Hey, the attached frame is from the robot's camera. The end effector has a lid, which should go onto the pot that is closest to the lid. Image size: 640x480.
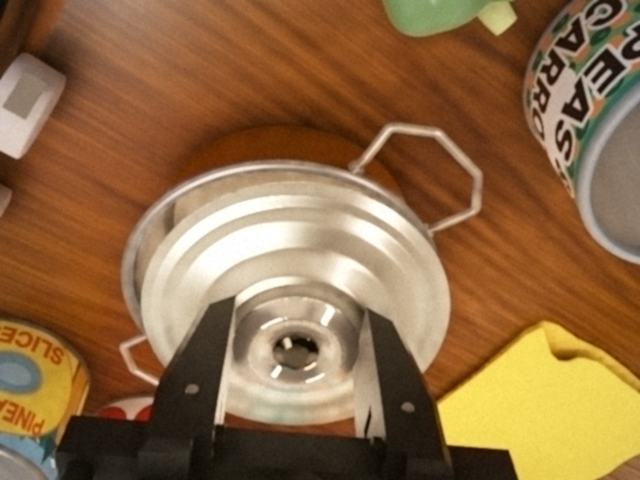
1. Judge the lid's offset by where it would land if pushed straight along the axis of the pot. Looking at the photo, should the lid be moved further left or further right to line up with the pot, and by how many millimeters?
Further left, 4 mm

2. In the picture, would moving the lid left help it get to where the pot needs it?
Yes

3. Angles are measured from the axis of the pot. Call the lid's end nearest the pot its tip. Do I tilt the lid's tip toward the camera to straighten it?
Yes.

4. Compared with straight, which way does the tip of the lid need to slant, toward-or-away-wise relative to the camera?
Toward the camera
